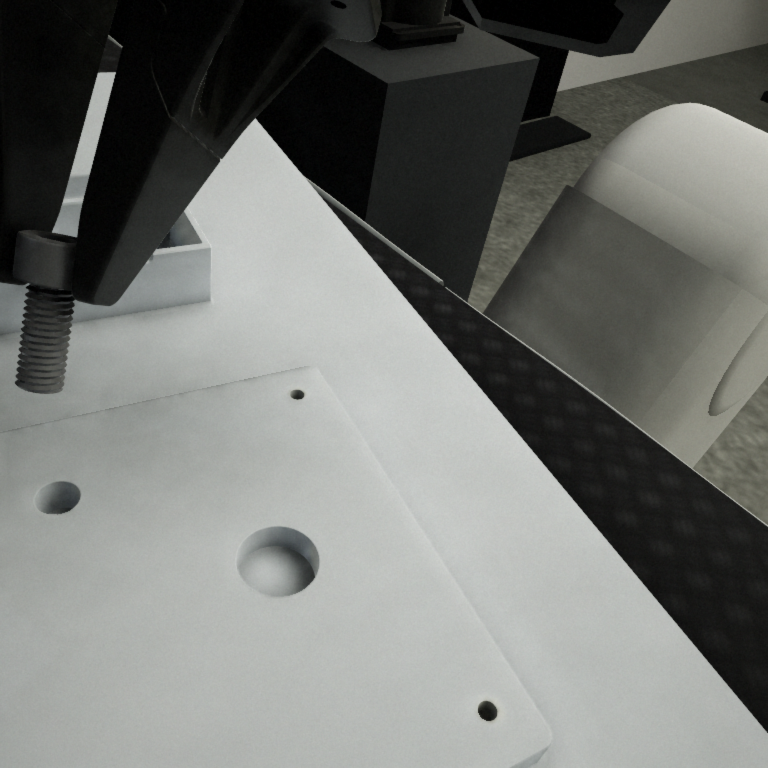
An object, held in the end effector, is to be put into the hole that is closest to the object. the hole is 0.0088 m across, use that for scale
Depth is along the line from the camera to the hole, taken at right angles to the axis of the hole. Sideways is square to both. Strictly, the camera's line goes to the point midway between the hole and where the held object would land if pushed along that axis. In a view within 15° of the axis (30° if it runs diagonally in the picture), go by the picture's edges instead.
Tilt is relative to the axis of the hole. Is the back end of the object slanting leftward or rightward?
It slants rightward.
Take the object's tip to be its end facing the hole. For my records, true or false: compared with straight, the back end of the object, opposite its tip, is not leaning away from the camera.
False
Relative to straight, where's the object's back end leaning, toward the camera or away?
It's leaning away from the camera.
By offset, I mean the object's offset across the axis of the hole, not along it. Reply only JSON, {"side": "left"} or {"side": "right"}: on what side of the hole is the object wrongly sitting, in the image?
{"side": "right"}
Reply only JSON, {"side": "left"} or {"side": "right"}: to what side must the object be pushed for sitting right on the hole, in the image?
{"side": "left"}
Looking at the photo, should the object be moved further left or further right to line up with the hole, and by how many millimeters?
Further left, 1 mm
